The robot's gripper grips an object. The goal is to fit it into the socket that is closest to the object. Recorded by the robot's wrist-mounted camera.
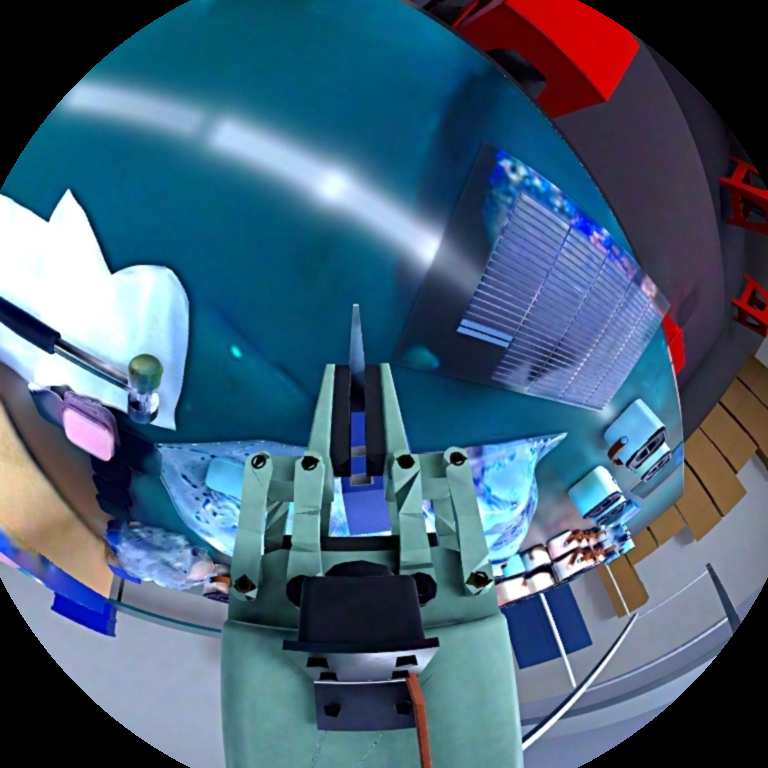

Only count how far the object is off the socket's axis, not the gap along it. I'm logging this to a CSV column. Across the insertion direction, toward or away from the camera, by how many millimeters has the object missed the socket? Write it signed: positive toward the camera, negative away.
-1.7

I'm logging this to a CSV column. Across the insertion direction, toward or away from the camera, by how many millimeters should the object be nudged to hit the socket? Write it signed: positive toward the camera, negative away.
1.7

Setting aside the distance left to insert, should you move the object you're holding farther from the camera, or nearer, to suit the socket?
Nearer

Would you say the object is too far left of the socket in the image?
No

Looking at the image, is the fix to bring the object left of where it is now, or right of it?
The fix is to bring it left.

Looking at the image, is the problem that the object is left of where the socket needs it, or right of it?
It's right of it.
